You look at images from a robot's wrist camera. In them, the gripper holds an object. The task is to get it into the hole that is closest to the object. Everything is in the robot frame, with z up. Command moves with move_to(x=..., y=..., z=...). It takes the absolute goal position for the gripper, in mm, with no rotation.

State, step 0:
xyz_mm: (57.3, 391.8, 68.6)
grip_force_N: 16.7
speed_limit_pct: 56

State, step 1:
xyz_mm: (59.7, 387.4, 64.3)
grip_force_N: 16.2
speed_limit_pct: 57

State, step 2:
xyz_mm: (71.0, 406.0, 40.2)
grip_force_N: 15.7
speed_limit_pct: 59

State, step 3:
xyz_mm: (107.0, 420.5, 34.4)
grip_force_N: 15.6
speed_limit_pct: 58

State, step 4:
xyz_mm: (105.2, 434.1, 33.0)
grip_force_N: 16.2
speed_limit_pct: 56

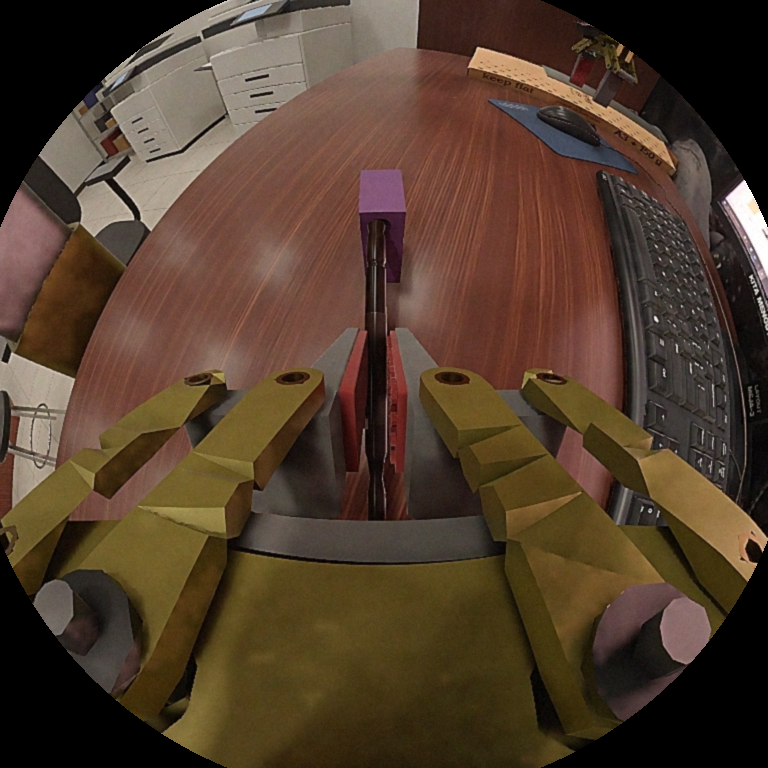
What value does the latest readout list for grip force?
16.2 N
